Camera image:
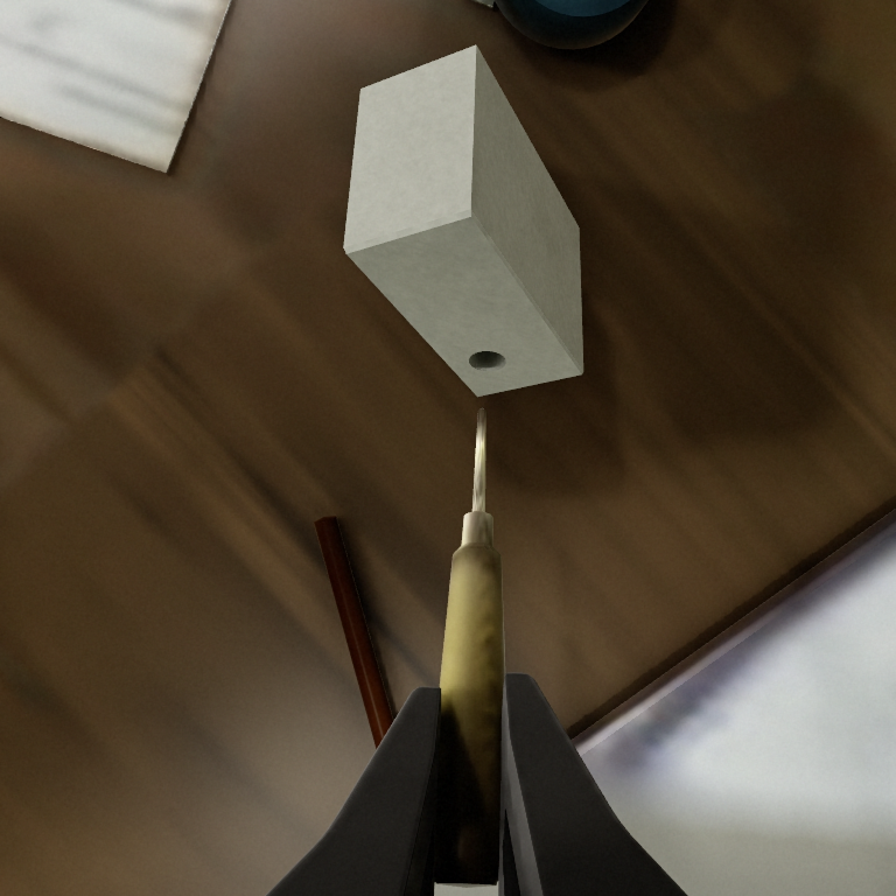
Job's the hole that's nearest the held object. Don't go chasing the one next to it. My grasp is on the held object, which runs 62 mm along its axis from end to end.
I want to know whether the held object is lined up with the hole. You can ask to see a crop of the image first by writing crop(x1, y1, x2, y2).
crop(310, 300, 670, 660)
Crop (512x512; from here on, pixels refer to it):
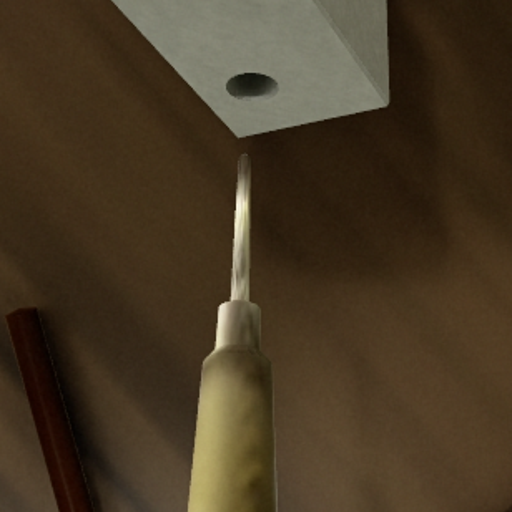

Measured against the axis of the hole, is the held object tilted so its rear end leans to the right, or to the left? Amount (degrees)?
0°

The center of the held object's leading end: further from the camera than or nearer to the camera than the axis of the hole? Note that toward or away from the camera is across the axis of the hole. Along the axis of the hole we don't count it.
Nearer

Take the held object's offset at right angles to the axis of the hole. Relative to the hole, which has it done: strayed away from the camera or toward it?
toward

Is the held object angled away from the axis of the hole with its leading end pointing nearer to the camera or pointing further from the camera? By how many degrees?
Nearer, 1°

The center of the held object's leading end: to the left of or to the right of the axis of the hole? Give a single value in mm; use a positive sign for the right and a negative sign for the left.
-0.6

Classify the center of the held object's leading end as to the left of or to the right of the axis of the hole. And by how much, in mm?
Left, 0.6 mm

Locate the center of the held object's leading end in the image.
[244, 152]

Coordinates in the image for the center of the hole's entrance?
[252, 87]

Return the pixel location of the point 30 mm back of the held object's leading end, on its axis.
[235, 446]

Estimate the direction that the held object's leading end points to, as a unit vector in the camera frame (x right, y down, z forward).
[0.04, -0.90, 0.43]

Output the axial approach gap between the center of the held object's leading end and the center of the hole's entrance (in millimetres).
8.9 mm

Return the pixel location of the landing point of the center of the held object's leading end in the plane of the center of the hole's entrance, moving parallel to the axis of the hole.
[246, 77]
